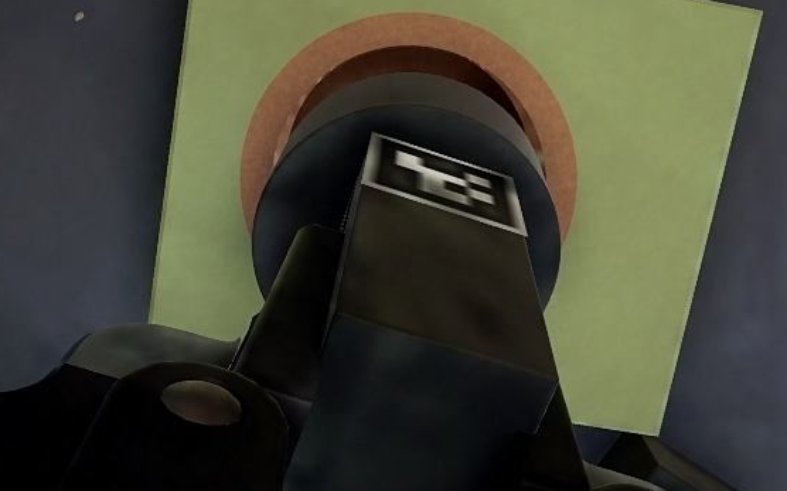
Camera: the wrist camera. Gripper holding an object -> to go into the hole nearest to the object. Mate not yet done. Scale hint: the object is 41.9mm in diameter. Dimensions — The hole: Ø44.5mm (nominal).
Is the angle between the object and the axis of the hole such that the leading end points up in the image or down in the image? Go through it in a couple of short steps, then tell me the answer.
Leading end at [409, 205]
50 mm back along its center line: [397, 384]
If it were straight, that would be at [416, 301]
The difference has a component of 84.9 px down in the image
At about 9.42 px/mm, that's 84.9 / 9.42 = 9.0 mm
Its tail end leans asin(9.0 / 50) = 10° that way, so its leading end points up in the image
Final answer: Up

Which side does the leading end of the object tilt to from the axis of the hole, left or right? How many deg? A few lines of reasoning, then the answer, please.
Leading end at [409, 205]
50 mm back along its center line: [397, 384]
If it were straight, that would be at [416, 301]
The difference has a component of 19.1 px left
At about 9.92 px/mm, that's 19.1 / 9.92 = 1.9 mm
Its tail end leans asin(1.9 / 50) = 2° that way, so its leading end points right
Final answer: 2° right

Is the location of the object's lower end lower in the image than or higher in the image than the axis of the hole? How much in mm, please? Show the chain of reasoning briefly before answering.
Leading end at [409, 205], hole at [409, 185]
Gap along the axis ≈ 7.2 mm
Pushed straight in, it lands at [408, 197]
Its miss has a component of 12.0 px down in the image
Scale that way ≈ 6.07 px/mm
Offset = 12.0 / 6.07 = 2.0 mm
Final answer: 2.0 mm lower
